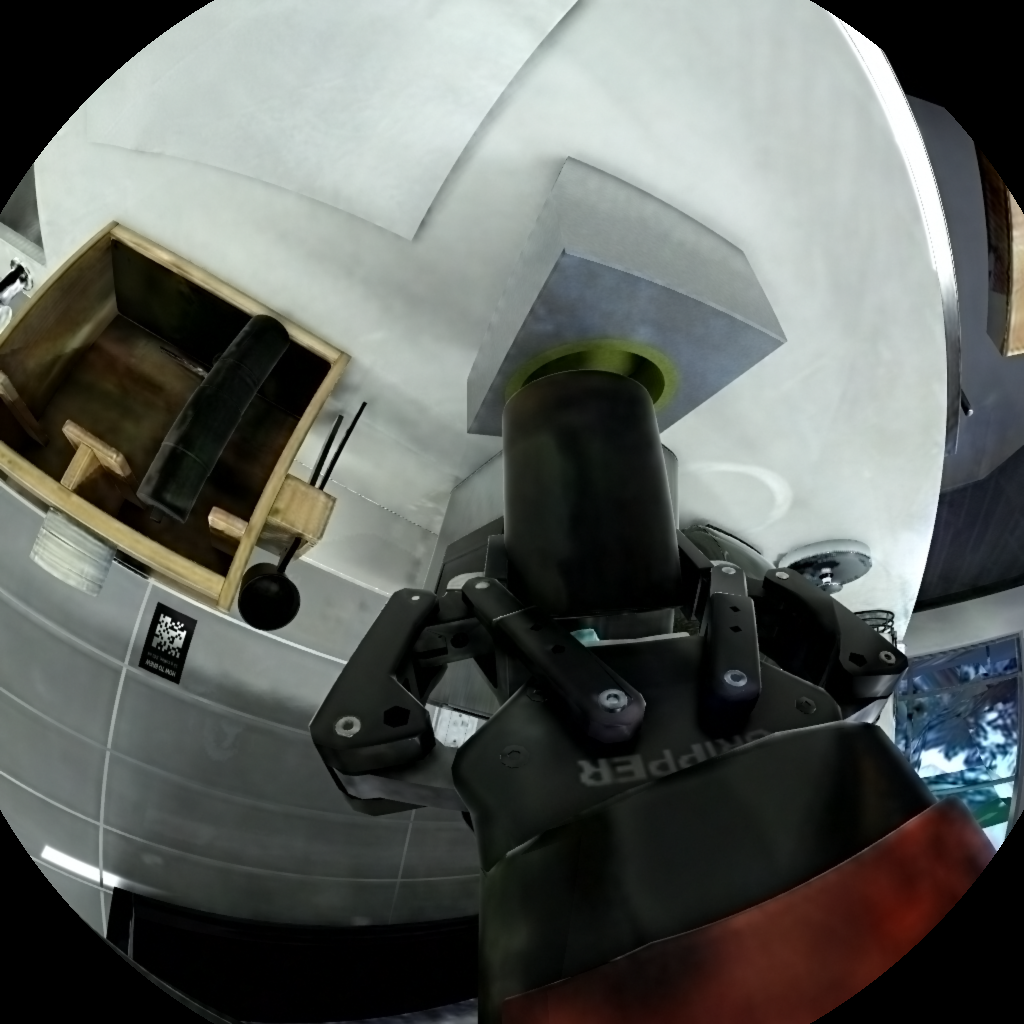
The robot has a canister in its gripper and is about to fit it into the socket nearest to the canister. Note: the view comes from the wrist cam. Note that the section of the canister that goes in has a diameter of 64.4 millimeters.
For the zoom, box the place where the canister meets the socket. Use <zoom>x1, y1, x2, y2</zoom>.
<zoom>370, 240, 860, 730</zoom>
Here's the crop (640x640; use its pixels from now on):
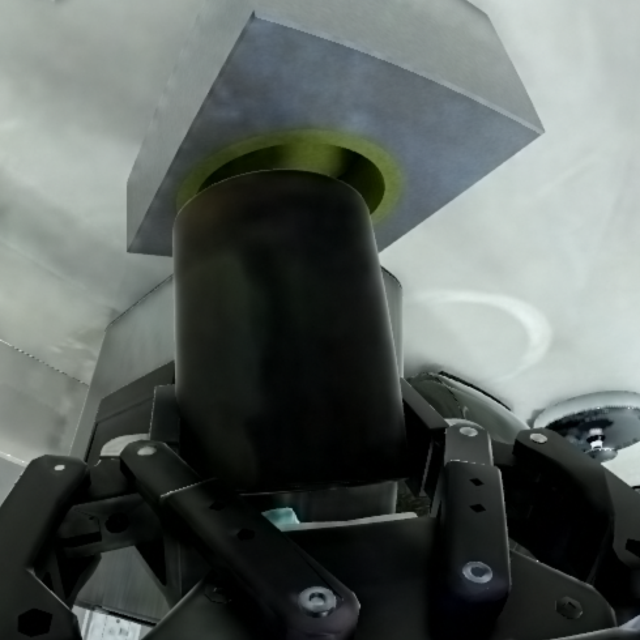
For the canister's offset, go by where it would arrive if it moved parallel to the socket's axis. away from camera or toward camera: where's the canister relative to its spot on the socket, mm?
toward camera, 3.9 mm
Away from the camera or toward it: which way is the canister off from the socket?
toward
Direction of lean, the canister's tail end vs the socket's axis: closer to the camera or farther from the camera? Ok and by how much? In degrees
1° closer
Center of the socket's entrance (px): [290, 202]
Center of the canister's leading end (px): [270, 223]
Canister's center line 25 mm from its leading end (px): [278, 294]
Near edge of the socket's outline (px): [283, 144]
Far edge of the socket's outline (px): [294, 245]
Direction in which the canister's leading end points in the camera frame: [-0.04, -0.96, 0.29]
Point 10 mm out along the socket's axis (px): [294, 228]
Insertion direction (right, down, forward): [-0.05, -0.96, 0.28]
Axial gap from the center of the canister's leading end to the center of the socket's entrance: 9.4 mm
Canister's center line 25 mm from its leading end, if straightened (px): [279, 295]
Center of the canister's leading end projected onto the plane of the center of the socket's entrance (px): [267, 199]
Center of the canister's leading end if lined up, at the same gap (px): [294, 226]
